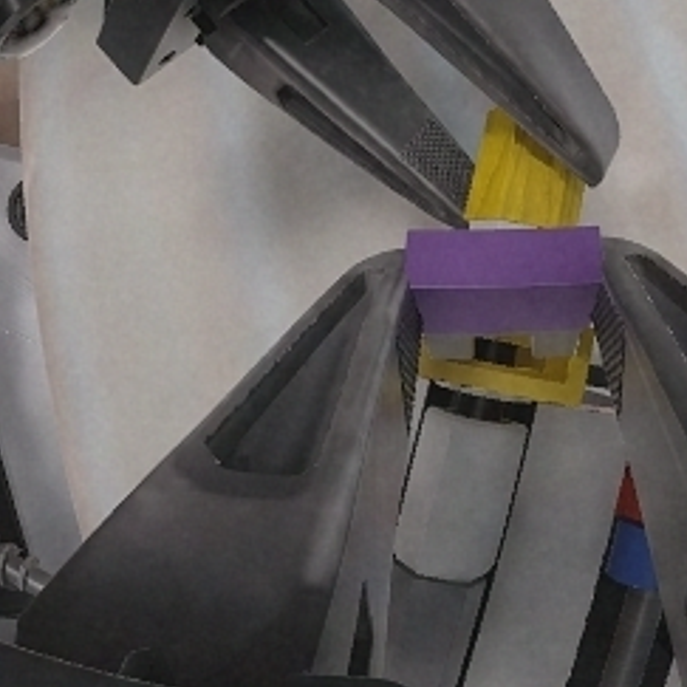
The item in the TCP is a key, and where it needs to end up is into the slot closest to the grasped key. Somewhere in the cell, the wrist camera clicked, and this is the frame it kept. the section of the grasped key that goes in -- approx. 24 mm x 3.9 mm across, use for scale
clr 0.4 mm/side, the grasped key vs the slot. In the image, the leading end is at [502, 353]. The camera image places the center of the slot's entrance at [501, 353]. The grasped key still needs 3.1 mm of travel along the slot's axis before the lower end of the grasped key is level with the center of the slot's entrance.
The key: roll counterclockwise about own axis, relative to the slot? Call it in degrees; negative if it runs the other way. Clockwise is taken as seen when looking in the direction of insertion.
12

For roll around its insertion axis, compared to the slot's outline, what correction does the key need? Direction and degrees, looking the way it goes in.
Clockwise 12°

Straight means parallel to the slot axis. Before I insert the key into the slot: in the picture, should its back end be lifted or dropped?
Dropped
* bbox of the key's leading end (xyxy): [436, 343, 568, 361]
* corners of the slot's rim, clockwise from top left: [436, 321], [573, 349], [565, 383], [427, 355]
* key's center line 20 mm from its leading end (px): [502, 316]
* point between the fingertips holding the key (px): [502, 280]
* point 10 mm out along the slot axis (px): [507, 355]
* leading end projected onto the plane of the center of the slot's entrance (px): [500, 352]
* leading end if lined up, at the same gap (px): [502, 353]
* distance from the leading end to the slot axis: 0.2 mm
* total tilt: 19°
